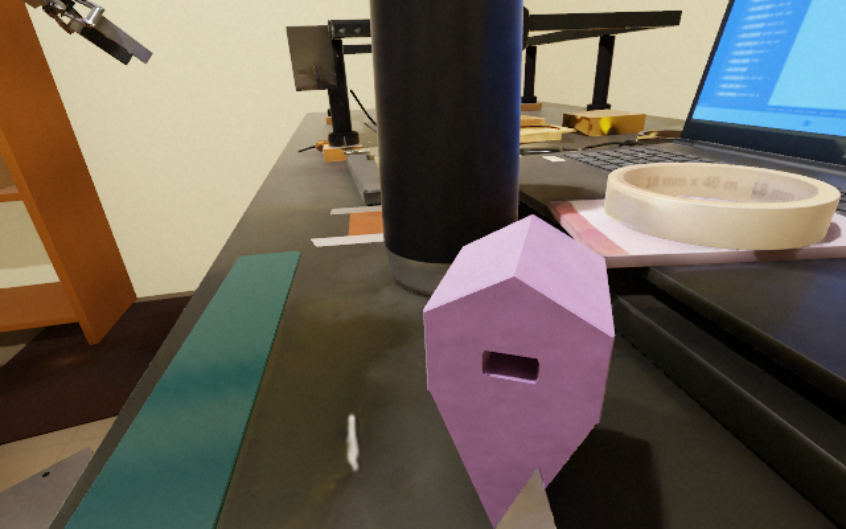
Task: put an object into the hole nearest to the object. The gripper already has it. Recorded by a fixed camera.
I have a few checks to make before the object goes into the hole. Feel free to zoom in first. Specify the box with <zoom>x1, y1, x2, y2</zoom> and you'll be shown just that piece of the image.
<zoom>440, 259, 710, 529</zoom>
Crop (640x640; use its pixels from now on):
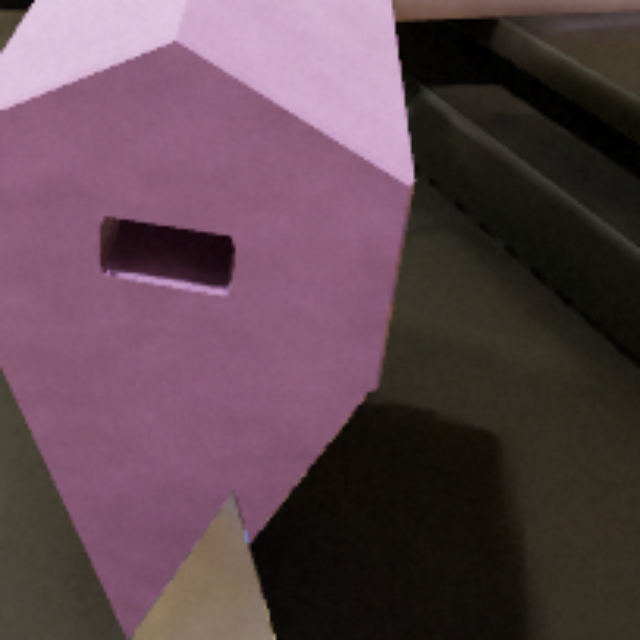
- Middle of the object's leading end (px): (231, 503)
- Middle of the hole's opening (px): (165, 256)
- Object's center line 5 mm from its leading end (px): (224, 564)
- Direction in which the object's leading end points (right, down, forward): [0.33, -0.31, 0.89]
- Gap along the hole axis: 23 mm
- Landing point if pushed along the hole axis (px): (253, 282)

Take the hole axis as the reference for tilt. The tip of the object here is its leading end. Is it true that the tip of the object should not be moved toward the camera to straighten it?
No

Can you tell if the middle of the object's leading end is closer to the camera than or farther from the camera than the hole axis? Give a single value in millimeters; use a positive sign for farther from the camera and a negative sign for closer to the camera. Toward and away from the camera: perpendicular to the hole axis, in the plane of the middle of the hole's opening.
+1
